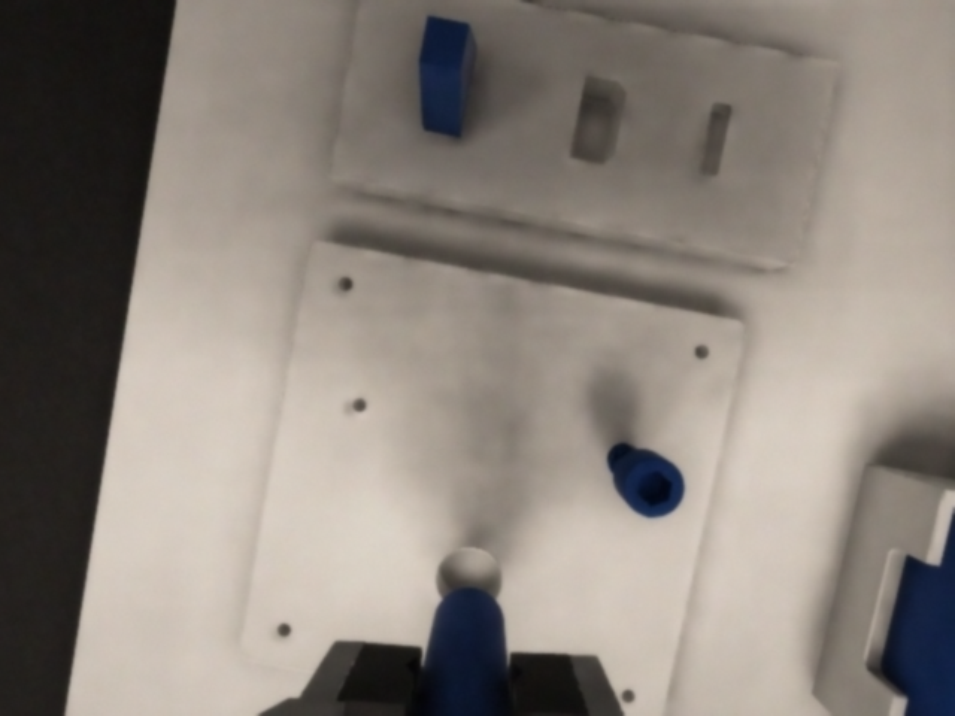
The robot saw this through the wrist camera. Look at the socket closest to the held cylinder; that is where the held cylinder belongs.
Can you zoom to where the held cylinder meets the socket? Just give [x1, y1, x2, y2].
[390, 446, 660, 716]
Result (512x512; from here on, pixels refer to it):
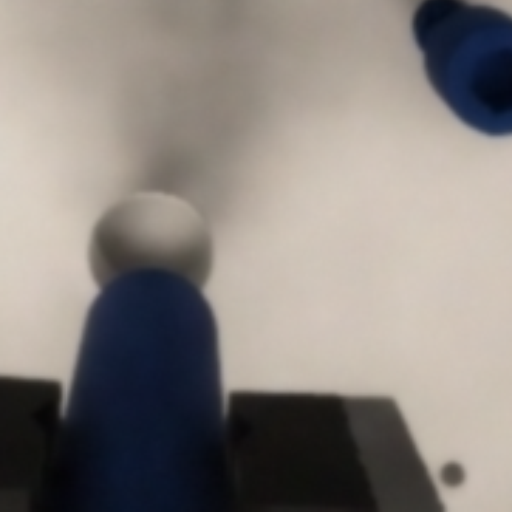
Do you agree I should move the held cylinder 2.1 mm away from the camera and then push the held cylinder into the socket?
Not yet. That move goes the wrong way. Tilt the held cylinder's tail end 7 degrees away from the camera, pivoting on its leading end. Move the held cylinder 2.1 mm toward the camera. Then push it straight in.
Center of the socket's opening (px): (151, 254)
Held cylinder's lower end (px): (150, 335)
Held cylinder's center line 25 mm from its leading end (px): (140, 484)
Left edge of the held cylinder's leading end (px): (83, 331)
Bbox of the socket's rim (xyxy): [88, 193, 213, 315]
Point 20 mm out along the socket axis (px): (145, 353)
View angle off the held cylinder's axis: 27 degrees
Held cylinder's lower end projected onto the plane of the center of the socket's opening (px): (153, 269)
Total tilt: 7 degrees
